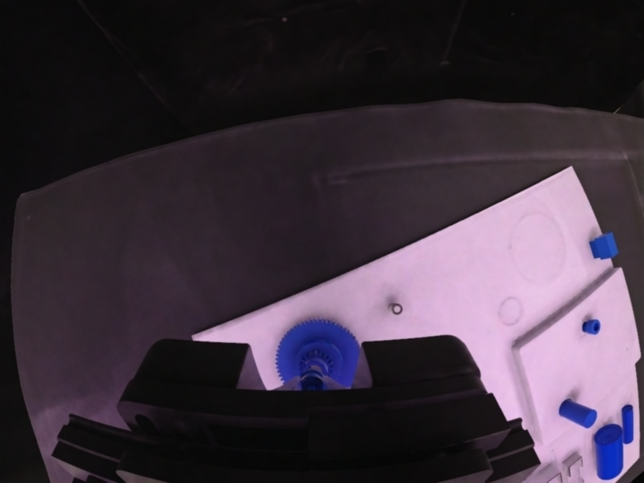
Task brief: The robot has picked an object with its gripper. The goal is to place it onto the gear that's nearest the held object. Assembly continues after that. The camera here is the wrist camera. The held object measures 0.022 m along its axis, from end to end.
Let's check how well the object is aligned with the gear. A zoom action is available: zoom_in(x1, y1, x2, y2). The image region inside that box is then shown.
zoom_in(270, 330, 370, 430)
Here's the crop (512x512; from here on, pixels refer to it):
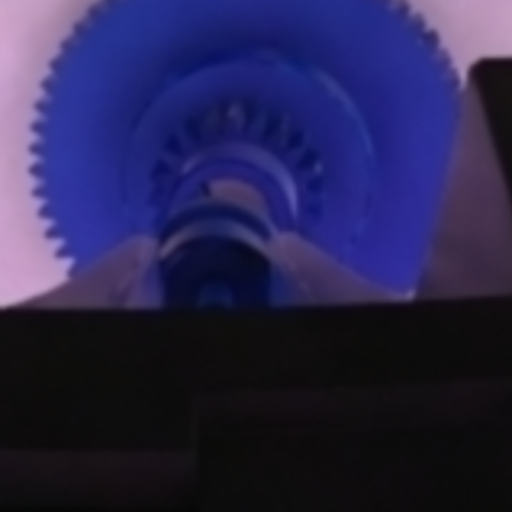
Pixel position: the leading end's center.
(216, 257)
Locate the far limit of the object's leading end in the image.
(197, 314)
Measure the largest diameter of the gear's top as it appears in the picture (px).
130
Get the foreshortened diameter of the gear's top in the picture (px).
121
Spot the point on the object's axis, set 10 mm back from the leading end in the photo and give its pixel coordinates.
(215, 283)
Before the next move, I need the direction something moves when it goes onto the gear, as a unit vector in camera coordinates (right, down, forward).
[0.05, 0.17, 0.98]
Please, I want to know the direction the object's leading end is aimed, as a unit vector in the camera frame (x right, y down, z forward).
[-0.02, 0.16, 0.99]
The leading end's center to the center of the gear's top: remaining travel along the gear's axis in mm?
12.9 mm
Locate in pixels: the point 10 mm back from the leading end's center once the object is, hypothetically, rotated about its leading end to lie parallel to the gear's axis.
(208, 282)
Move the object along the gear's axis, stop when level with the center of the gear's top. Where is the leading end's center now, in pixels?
(225, 227)
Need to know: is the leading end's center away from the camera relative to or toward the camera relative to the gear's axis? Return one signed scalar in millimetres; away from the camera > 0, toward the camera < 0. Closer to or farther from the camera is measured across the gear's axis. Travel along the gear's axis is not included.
+0.9
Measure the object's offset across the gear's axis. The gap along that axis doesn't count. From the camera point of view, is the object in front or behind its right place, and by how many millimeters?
Behind, 0.9 mm
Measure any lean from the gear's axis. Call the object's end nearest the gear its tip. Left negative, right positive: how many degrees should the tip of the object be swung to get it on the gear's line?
5°
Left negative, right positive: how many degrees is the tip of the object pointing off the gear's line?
-5°
